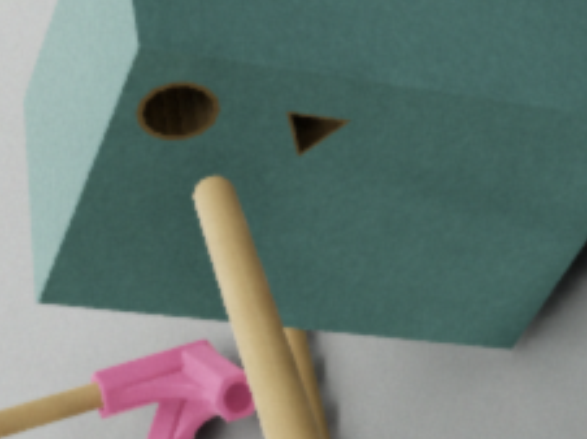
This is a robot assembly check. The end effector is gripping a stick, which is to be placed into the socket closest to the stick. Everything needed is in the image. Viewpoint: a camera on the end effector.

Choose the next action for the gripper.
Swing the stick's rear end 4° left and 20° to the far side, pivoting on its leading end. Move the stick 3 mm left and 3 mm to the far side. Then push it straight in.
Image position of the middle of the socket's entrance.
(178, 111)
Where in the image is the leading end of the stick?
(213, 193)
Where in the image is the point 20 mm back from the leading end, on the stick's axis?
(243, 284)
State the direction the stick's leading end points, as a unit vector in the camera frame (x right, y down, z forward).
[-0.16, -0.35, 0.92]
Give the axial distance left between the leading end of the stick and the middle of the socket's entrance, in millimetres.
17 mm
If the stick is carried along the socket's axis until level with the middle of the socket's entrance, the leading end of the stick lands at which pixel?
(196, 88)
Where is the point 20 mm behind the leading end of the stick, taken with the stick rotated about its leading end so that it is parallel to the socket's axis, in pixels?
(238, 338)
